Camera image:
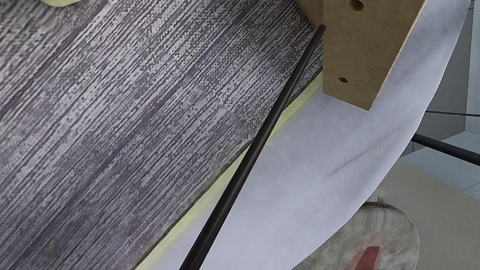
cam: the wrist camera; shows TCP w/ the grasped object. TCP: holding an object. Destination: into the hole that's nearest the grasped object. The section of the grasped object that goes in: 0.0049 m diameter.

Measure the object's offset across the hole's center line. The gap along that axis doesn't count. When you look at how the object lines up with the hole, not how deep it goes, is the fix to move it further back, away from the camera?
No
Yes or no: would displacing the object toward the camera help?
Yes
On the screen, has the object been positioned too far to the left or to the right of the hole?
It has been positioned too far to the left.
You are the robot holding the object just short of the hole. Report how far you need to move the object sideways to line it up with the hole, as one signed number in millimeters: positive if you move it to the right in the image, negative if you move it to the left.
+8.2 mm
